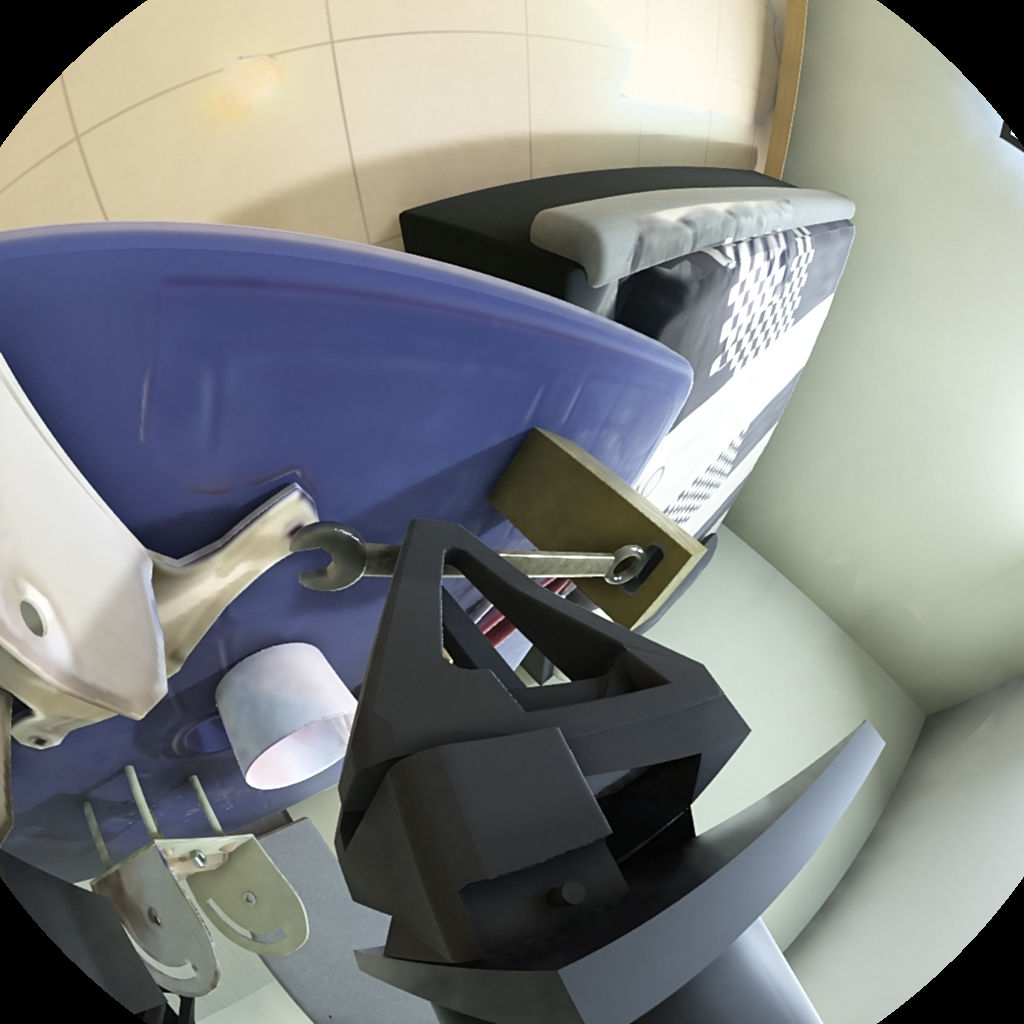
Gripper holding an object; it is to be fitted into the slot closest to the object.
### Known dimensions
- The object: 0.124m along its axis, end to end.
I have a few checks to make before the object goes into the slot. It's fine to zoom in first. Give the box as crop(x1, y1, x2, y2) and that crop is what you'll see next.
crop(520, 440, 720, 640)
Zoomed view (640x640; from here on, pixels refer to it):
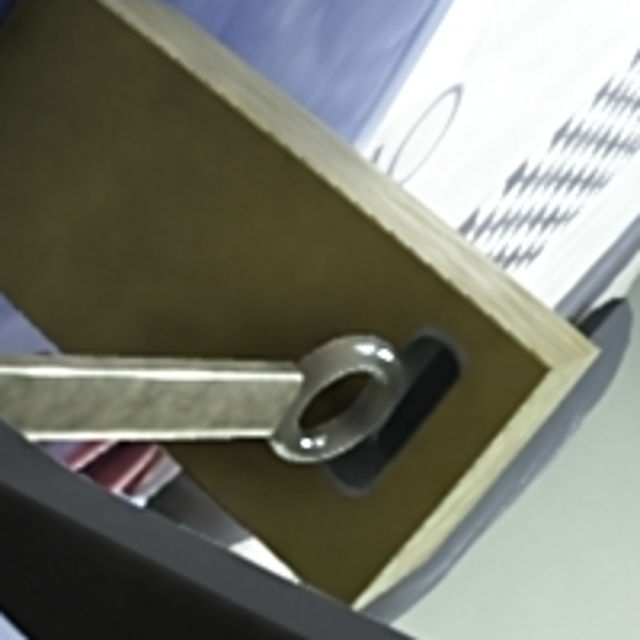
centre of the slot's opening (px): (391, 412)
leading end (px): (387, 399)
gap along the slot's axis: 1 mm
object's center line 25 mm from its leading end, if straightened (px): (319, 419)
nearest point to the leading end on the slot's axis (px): (388, 413)
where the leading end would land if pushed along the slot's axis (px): (390, 398)

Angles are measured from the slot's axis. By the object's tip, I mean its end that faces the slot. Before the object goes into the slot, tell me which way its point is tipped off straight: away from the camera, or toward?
Toward

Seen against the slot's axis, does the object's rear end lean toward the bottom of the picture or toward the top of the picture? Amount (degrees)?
11° up

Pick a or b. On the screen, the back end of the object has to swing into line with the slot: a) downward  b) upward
a
